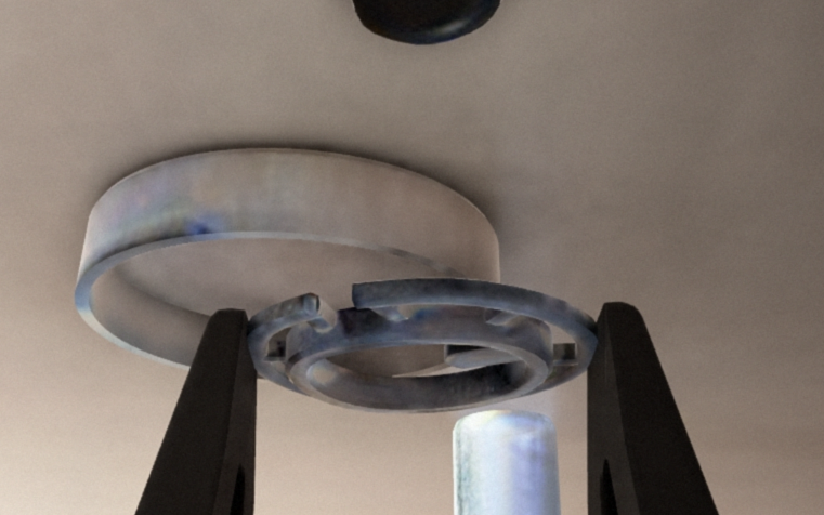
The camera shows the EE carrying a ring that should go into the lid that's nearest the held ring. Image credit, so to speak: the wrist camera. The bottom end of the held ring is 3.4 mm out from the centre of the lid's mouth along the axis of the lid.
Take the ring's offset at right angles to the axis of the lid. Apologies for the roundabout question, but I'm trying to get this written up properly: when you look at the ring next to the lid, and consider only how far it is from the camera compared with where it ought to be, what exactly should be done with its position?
Move it farther from the camera
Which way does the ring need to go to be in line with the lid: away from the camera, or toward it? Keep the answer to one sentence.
It needs to go away from the camera.
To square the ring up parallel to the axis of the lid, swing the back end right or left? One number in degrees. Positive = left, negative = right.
1
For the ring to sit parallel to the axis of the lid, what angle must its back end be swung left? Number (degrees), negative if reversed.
1
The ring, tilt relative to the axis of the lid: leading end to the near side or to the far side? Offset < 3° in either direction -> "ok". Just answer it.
ok
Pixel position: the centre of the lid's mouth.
x=290, y=319
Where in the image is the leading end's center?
x=414, y=338
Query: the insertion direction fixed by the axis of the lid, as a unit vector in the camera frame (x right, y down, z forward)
[0.02, -0.89, 0.45]
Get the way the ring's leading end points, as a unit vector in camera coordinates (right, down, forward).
[0.00, -0.90, 0.43]
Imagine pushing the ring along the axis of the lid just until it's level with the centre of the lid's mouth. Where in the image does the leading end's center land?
x=415, y=309
